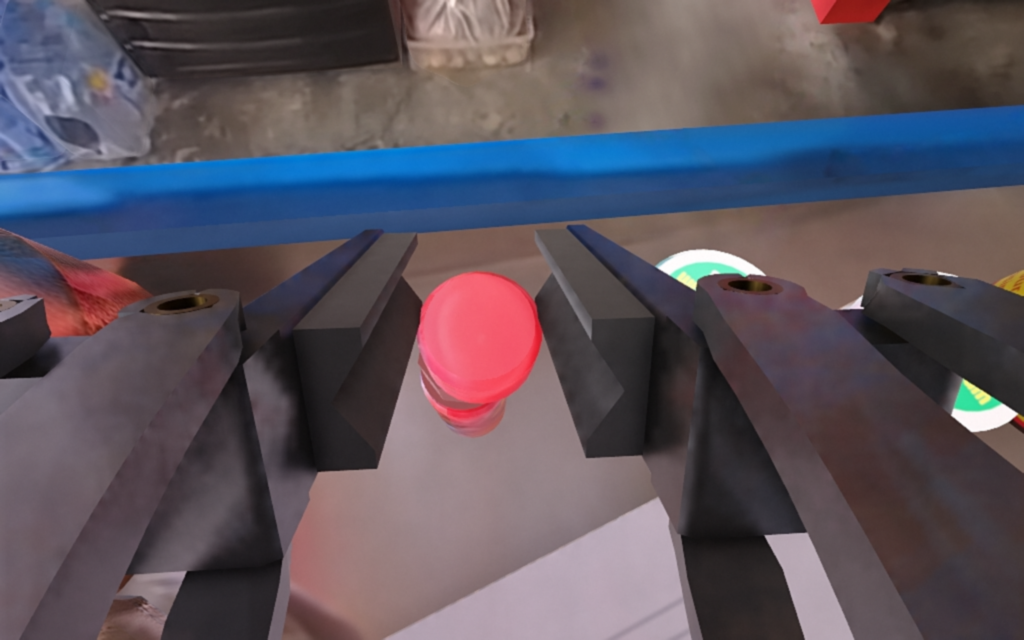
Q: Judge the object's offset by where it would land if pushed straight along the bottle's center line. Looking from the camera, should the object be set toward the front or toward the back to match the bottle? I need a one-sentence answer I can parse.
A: It should be set toward the back.
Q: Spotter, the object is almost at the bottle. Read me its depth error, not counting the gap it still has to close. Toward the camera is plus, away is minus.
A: +3 mm
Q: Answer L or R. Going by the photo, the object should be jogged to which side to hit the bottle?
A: L
